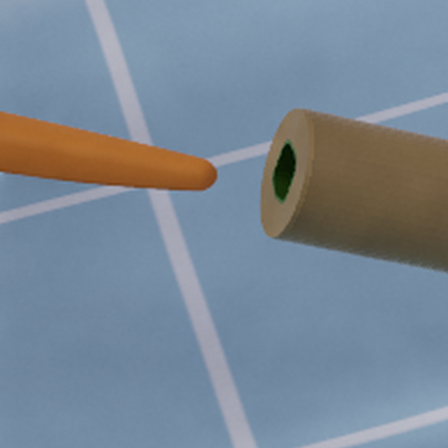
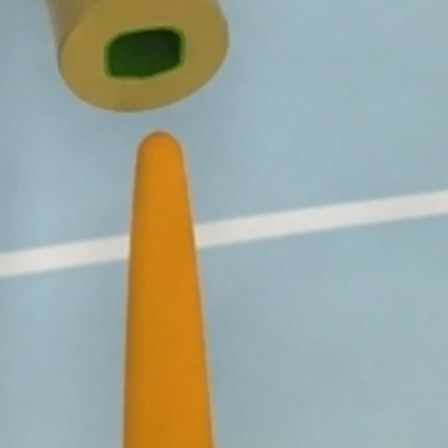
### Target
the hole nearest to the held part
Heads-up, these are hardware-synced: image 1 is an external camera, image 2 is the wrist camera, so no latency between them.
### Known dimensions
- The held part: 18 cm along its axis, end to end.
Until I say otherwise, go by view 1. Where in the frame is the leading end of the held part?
(217, 178)

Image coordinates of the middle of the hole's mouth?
(284, 172)

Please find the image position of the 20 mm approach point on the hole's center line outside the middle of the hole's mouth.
(125, 139)

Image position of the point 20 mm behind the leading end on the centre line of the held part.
(50, 148)

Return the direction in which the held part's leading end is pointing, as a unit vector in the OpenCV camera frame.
[0.95, 0.18, 0.25]

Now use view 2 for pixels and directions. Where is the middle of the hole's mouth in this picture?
(144, 54)

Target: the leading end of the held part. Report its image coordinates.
(159, 134)

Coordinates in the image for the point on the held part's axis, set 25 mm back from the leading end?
(165, 382)

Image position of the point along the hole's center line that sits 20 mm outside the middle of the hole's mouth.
(188, 221)

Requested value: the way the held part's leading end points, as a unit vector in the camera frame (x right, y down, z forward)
[0.03, -0.81, 0.58]

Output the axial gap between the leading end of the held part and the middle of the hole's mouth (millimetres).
7.7 mm

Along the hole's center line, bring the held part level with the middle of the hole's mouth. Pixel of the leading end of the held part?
(143, 73)

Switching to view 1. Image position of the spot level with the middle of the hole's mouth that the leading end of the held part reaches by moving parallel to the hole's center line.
(277, 190)

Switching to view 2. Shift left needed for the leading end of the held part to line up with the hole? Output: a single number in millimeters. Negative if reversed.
-0.6

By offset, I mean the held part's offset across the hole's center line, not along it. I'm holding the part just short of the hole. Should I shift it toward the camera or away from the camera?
I should shift it toward the camera.

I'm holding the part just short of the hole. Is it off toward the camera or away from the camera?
It's off away from the camera.

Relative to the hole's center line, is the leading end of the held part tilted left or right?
right

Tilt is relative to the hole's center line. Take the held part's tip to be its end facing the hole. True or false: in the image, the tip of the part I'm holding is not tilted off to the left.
True

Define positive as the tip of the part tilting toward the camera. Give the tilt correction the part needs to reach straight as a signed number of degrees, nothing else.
-4.4

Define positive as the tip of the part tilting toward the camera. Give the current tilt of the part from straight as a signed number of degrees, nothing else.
4.4
